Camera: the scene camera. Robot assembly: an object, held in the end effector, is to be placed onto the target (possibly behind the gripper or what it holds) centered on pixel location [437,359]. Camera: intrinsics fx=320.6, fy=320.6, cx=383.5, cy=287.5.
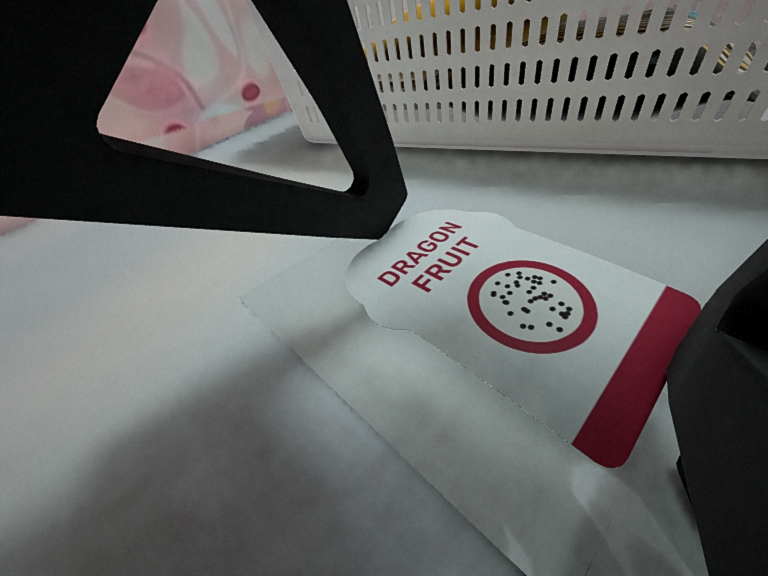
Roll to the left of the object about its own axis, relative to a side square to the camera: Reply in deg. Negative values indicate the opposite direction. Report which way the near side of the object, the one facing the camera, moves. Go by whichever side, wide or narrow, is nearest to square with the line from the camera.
30
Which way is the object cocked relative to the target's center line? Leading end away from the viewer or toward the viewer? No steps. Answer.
away
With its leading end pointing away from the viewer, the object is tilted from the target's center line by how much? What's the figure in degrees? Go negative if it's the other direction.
7
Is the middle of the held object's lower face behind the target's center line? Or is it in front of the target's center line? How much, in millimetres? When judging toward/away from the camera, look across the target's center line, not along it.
behind, 4 mm
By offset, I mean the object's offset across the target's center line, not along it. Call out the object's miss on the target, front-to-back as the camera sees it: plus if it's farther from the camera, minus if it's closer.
+4 mm
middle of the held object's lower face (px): (486, 287)
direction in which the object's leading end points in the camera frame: [0.17, 0.68, 0.71]
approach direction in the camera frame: [0.13, 0.76, 0.64]
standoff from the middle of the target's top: 20 mm
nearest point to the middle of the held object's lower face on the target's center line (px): (434, 300)
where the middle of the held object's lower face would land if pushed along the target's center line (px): (480, 348)
